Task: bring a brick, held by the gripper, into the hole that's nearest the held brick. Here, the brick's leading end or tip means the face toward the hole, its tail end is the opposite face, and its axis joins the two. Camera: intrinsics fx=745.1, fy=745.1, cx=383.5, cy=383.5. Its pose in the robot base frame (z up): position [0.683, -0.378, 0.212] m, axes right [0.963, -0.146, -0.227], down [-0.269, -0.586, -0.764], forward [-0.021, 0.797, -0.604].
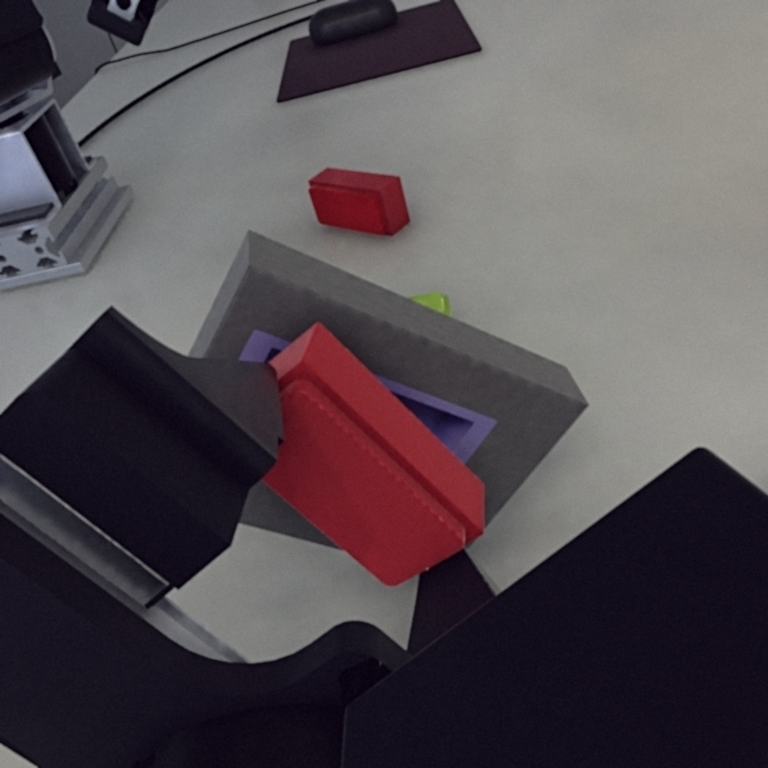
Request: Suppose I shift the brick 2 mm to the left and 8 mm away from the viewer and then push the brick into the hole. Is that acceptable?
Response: Not yet. Swing the brick's tail end 14.1° to the right and 6.5° away from the viewer, pivoting on its leading end. Roll it 17.8° anticlockwise, as seen from its tail end. Then make that move, and slide it straight in.

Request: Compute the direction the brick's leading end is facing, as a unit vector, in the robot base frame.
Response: [0.23, 0.96, -0.14]

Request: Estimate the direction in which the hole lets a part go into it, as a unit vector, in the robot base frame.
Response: [0.00, 1.00, 0.00]

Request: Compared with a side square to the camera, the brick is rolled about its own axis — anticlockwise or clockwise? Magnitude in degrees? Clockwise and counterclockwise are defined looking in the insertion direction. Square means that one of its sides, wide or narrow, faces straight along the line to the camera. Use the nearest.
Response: clockwise, 35.7°

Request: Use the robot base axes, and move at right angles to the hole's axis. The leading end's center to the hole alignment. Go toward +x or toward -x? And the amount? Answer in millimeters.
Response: -x, 3 mm

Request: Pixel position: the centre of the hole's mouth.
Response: [352, 429]

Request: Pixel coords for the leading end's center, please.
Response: [361, 438]

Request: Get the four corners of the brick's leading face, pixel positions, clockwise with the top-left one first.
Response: [234, 390], [318, 320], [484, 484], [398, 537]

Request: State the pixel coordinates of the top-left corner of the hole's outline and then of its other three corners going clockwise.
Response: [271, 346], [474, 422], [418, 497], [222, 436]

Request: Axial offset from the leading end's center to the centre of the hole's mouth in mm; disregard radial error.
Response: 14 mm

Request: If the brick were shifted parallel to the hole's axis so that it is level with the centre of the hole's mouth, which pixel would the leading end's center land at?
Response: [355, 406]

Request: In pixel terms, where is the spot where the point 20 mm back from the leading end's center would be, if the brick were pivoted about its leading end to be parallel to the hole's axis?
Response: [371, 491]
